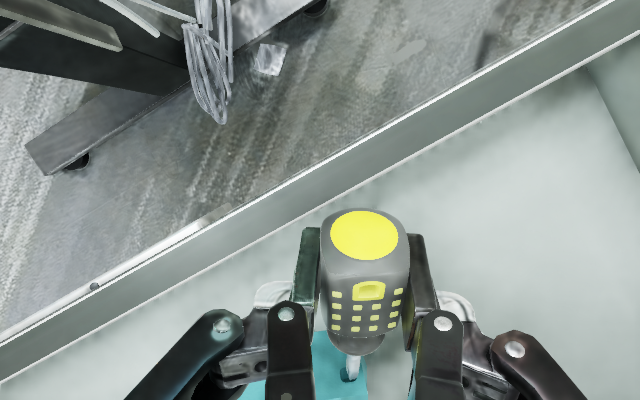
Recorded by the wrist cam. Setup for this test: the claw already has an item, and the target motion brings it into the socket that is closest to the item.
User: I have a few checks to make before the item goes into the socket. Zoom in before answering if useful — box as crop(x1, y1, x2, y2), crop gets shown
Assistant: crop(300, 300, 400, 400)
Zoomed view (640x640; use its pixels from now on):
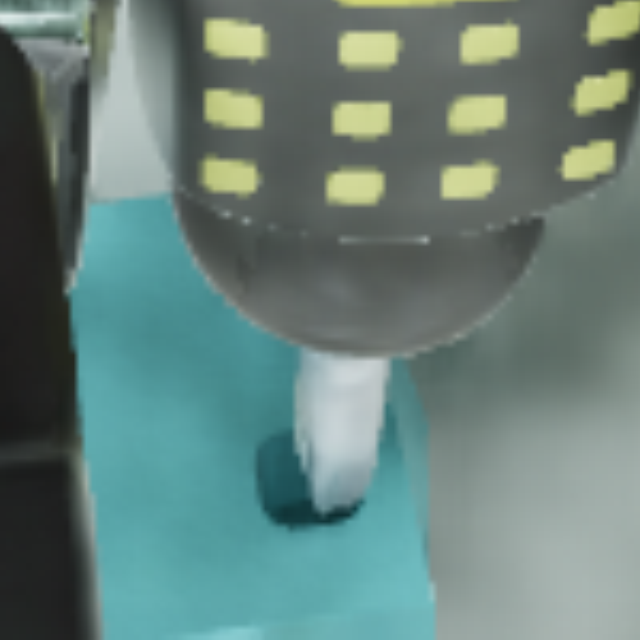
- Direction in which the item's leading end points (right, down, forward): [0.00, 0.73, 0.68]
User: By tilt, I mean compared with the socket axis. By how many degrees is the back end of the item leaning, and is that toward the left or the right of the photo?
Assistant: 3°, toward the right.
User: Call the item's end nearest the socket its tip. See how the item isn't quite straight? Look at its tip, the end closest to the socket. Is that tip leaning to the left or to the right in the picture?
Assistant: Left
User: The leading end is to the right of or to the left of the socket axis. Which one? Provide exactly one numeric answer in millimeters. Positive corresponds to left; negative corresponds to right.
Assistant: -1.6
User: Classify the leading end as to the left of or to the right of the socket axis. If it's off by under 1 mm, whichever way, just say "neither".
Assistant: Right
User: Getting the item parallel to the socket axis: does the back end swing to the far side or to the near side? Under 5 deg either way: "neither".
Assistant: neither
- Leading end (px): (331, 497)
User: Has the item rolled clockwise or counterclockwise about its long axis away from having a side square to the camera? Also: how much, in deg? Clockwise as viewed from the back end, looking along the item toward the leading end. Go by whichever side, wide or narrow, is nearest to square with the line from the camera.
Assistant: Counterclockwise, 21 deg
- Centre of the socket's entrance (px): (308, 477)
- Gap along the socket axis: 1.9 mm
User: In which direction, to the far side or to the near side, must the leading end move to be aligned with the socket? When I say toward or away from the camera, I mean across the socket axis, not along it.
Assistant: Far side
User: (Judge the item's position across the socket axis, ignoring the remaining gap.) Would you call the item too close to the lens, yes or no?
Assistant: Yes
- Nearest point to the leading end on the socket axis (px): (308, 464)
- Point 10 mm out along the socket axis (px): (306, 407)
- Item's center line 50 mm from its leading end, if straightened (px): (321, 94)
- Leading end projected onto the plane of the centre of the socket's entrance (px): (331, 509)
